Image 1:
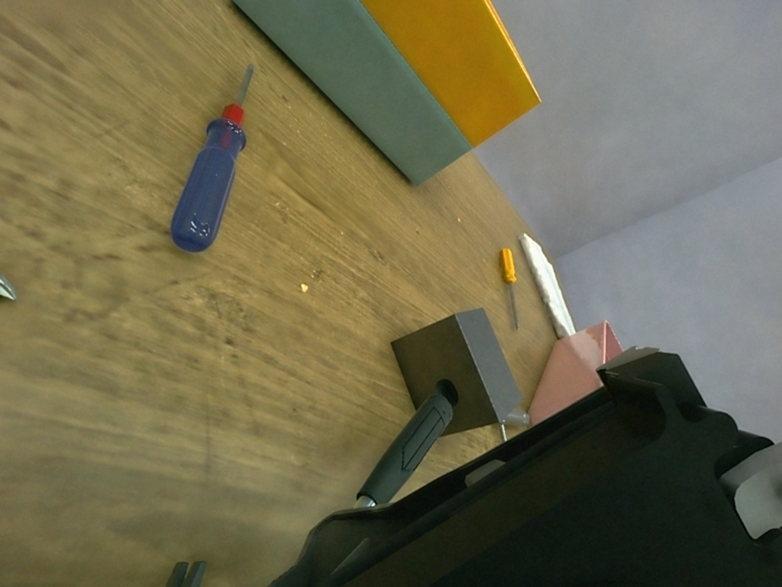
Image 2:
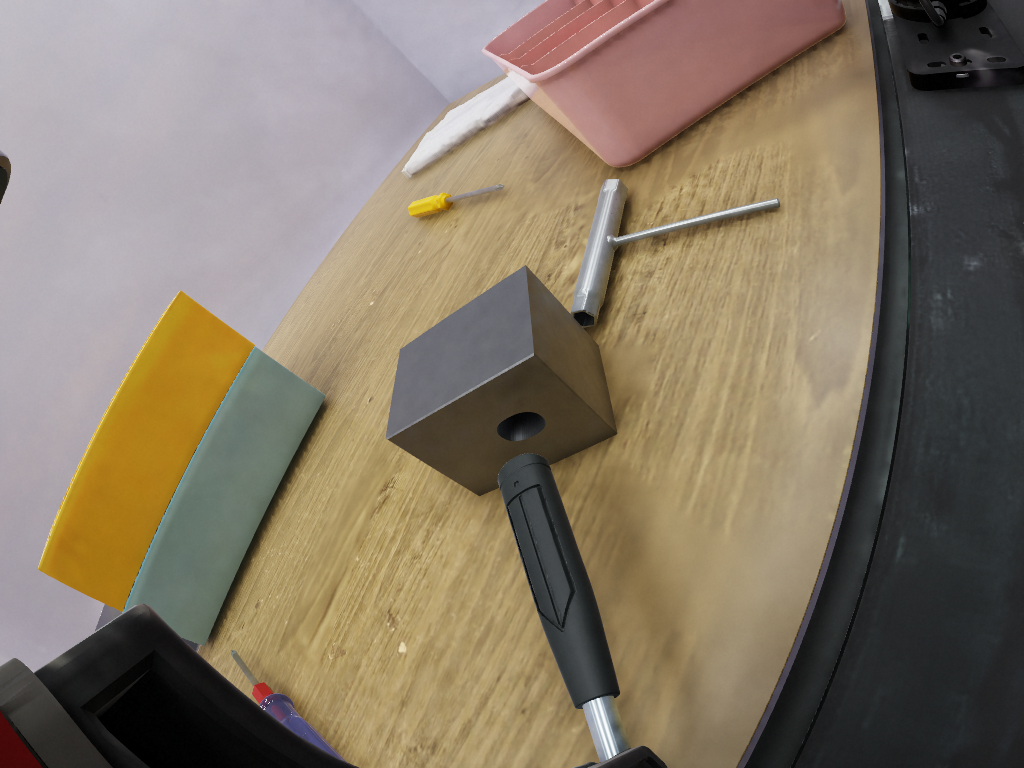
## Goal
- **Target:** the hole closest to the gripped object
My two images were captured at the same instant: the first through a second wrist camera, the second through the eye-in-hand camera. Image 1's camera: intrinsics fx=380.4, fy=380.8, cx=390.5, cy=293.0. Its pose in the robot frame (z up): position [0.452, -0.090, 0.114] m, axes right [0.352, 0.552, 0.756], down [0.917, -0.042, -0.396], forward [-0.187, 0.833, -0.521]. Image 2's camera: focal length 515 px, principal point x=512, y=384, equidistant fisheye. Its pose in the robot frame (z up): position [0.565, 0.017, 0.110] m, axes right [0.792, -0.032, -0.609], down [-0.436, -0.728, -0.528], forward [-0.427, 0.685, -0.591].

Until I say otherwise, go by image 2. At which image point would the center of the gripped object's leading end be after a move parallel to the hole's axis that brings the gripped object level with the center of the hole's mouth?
x=519, y=415
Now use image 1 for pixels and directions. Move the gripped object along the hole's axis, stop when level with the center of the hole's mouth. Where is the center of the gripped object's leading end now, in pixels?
x=456, y=396
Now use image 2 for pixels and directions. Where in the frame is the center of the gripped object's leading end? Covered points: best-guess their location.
x=521, y=467
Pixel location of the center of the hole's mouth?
x=521, y=427
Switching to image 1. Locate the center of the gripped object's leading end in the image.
x=440, y=406
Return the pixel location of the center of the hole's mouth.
x=446, y=393
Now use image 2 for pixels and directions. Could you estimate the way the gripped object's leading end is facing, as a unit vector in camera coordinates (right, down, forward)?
[-0.22, -0.63, 0.74]
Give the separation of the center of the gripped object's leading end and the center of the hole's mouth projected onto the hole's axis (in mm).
23
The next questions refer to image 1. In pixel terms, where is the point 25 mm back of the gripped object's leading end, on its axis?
x=423, y=428
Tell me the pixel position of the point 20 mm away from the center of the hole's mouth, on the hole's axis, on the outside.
x=433, y=401
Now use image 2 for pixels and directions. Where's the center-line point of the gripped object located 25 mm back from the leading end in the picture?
x=540, y=526
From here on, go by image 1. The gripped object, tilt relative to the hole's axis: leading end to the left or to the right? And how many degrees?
4° left
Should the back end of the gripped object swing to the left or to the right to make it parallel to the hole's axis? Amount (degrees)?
4° left
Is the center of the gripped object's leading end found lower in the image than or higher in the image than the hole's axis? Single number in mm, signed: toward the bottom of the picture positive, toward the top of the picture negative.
1
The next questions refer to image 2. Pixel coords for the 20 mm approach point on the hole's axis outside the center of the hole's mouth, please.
x=523, y=471
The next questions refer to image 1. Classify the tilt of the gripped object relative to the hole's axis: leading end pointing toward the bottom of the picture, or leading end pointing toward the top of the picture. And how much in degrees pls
12° up
